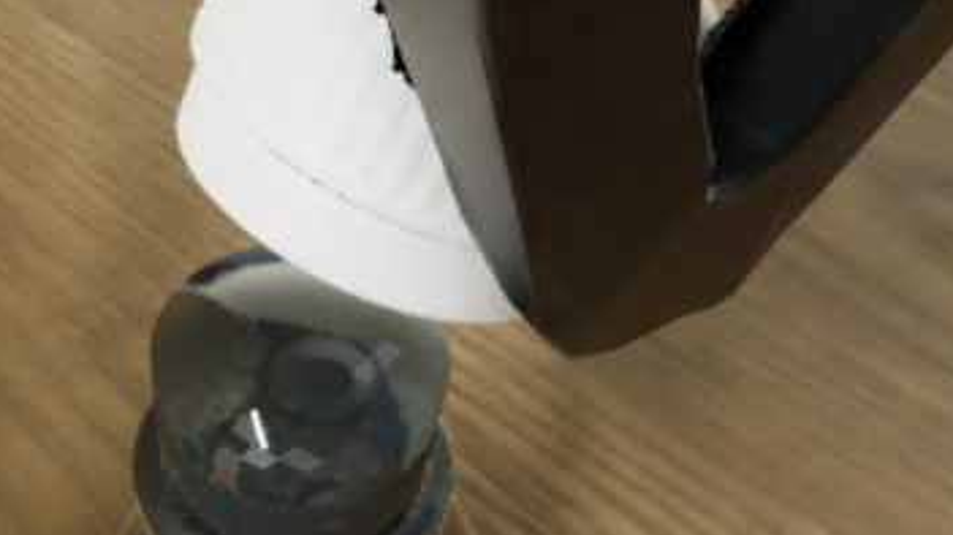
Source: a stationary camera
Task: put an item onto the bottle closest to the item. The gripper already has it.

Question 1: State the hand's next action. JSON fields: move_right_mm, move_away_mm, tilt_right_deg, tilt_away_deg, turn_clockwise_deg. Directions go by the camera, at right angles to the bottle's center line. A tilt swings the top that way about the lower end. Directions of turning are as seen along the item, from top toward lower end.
{"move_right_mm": -4.0, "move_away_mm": -2.9, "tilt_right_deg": -18, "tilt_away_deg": -14, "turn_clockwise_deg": 0}
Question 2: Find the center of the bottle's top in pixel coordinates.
(302, 348)
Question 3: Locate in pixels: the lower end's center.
(370, 195)
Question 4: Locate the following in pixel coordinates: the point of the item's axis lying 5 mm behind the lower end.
(400, 134)
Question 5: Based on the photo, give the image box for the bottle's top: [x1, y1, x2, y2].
[150, 242, 450, 474]
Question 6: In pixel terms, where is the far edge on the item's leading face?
(361, 109)
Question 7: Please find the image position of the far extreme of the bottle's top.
(314, 242)
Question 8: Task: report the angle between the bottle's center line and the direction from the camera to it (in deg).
40
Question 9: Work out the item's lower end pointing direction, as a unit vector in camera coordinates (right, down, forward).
[-0.39, 0.73, 0.57]
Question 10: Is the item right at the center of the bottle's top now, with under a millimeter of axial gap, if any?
no
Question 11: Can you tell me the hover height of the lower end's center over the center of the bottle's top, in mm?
14.0
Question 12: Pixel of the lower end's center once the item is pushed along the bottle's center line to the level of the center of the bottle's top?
(354, 326)
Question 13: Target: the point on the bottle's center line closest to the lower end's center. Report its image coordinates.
(310, 216)
